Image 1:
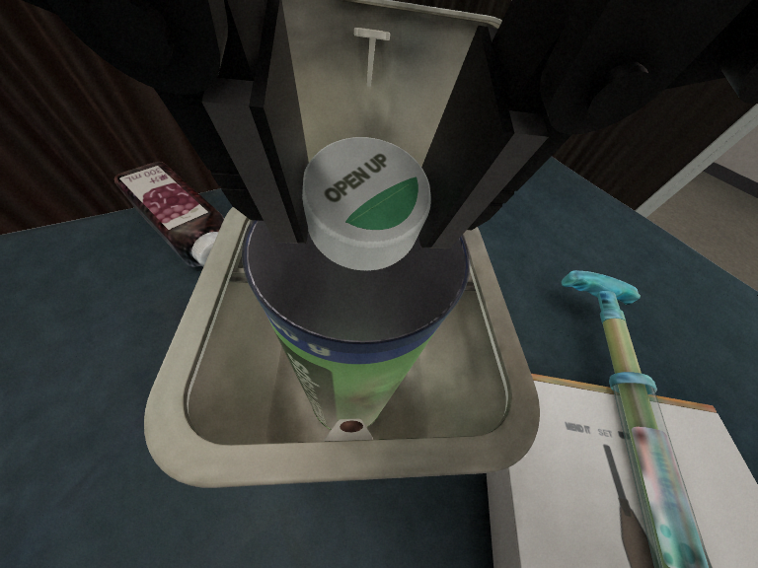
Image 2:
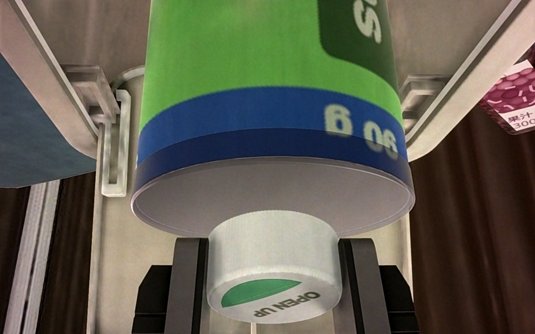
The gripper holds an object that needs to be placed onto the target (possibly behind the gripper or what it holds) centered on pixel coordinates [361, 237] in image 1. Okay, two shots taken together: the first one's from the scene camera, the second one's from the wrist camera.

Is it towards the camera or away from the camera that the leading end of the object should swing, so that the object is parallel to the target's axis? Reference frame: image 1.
Towards
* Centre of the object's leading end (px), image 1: (364, 219)
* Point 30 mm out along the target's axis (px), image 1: (370, 136)
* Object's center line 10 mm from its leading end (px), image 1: (367, 196)
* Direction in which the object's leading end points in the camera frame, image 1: [-0.13, 0.32, 0.94]
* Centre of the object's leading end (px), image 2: (272, 244)
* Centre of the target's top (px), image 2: (272, 214)
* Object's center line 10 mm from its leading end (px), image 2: (273, 284)
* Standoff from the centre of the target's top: 7.4 mm
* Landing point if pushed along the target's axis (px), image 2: (271, 214)
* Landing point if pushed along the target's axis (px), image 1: (362, 238)
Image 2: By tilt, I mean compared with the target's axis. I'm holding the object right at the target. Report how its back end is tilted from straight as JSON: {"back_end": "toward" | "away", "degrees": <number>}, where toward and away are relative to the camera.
{"back_end": "toward", "degrees": 16}
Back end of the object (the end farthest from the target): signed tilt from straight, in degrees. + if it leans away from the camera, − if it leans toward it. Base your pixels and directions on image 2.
-16°
